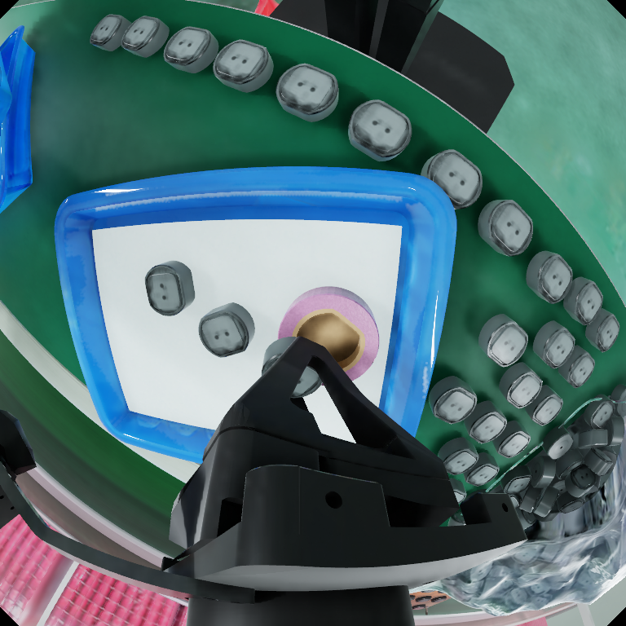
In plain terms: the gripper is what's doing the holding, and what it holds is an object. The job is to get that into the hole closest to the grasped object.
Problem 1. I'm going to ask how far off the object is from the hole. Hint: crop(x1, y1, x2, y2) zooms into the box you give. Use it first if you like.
crop(210, 240, 450, 480)
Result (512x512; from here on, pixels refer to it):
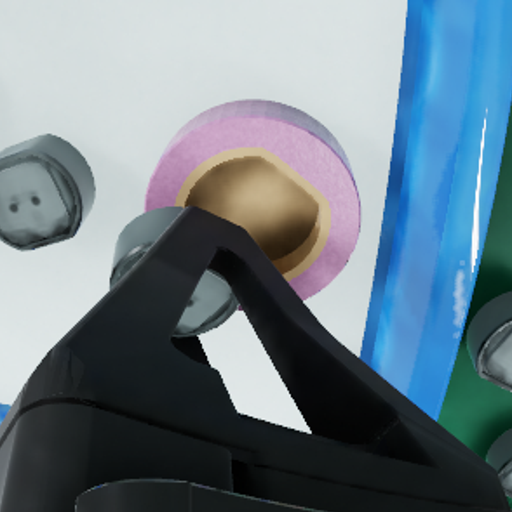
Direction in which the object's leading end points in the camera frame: [-0.03, -0.50, 0.86]
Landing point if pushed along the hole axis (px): [179, 246]
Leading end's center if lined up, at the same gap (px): [250, 229]
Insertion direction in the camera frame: [0.09, -0.34, 0.94]

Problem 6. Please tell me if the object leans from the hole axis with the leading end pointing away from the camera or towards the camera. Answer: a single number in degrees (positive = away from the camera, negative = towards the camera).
-9

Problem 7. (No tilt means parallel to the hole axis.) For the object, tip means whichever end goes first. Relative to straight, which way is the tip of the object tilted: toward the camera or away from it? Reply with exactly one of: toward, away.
toward

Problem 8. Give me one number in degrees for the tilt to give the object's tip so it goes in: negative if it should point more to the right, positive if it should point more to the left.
-9°

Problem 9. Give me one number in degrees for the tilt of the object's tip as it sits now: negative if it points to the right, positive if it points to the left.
+9°
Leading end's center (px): [177, 254]

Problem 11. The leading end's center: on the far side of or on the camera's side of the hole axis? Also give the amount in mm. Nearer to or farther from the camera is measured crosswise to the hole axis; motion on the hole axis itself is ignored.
Far side, 9.9 mm
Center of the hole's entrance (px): [251, 221]
